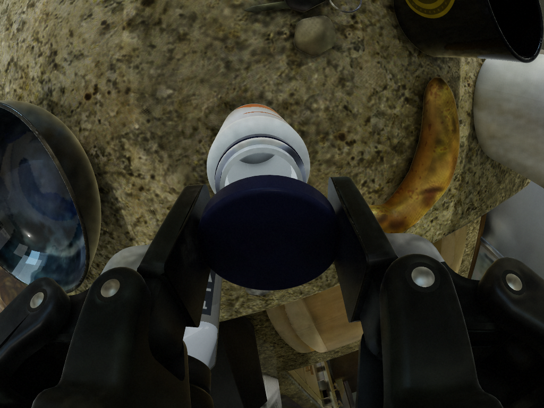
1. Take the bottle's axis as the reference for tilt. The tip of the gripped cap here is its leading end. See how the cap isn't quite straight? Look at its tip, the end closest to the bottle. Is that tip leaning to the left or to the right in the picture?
Right
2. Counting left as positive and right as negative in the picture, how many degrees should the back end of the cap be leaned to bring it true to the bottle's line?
-7°
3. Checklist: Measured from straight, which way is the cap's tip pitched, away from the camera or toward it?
The tip is pitched 8° toward the camera.
